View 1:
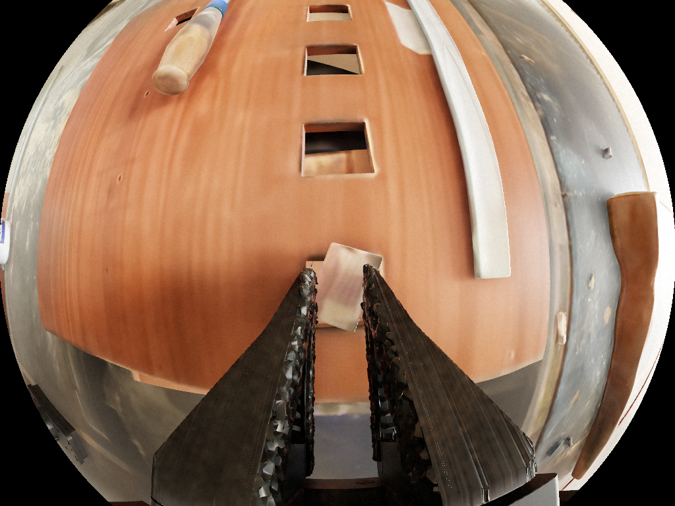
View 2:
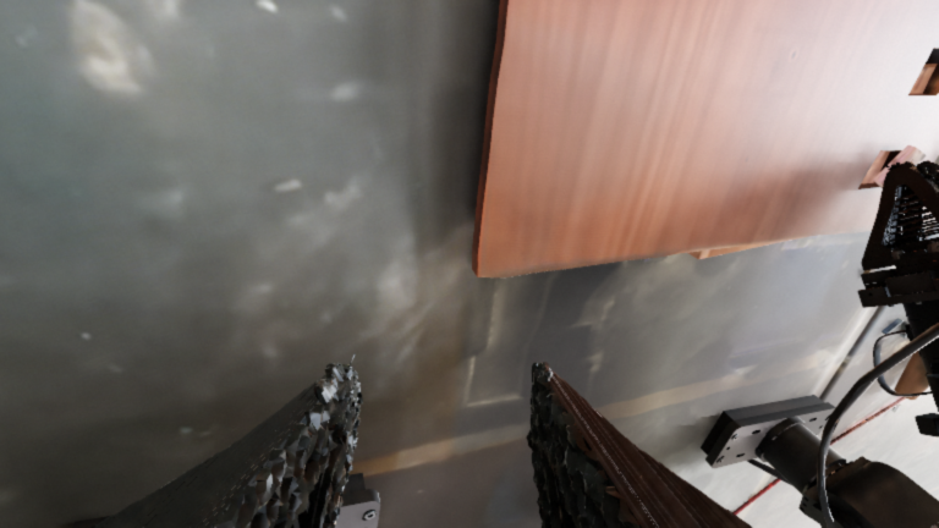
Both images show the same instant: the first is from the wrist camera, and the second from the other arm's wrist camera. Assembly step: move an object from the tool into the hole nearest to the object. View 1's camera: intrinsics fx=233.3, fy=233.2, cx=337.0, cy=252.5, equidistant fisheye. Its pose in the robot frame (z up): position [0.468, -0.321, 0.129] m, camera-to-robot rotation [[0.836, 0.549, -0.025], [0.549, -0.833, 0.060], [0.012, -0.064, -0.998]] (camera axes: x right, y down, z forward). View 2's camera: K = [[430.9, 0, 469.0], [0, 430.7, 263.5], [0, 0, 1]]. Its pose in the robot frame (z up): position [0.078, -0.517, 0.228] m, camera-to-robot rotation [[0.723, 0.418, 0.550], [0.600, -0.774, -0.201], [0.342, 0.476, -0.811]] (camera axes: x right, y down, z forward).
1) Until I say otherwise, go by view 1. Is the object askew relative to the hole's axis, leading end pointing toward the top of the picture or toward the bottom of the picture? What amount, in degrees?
Up, 7°
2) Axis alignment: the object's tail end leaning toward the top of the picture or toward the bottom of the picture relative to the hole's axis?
Down
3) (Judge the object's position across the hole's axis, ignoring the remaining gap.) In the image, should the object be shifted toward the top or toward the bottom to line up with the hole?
Toward the bottom
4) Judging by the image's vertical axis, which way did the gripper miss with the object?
Up
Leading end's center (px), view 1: (342, 284)
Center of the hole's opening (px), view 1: (342, 293)
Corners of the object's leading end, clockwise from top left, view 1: (330, 237), (380, 255), (353, 327), (304, 311)
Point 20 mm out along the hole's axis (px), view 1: (344, 299)
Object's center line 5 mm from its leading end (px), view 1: (342, 286)
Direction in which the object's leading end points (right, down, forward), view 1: [0.01, -0.06, 1.00]
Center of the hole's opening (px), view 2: (882, 169)
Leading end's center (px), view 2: (894, 166)
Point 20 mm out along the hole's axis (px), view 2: (911, 177)
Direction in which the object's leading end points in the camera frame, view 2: [-0.31, -0.58, 0.75]
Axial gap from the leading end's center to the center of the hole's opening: 7 mm
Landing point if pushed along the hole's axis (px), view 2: (885, 163)
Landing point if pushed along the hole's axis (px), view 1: (341, 283)
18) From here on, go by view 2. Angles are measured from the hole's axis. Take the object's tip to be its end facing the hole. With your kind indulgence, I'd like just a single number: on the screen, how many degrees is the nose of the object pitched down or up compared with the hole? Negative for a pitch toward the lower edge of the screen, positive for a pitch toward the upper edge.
+7°
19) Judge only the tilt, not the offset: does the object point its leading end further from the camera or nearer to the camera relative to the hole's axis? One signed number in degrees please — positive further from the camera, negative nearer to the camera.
0
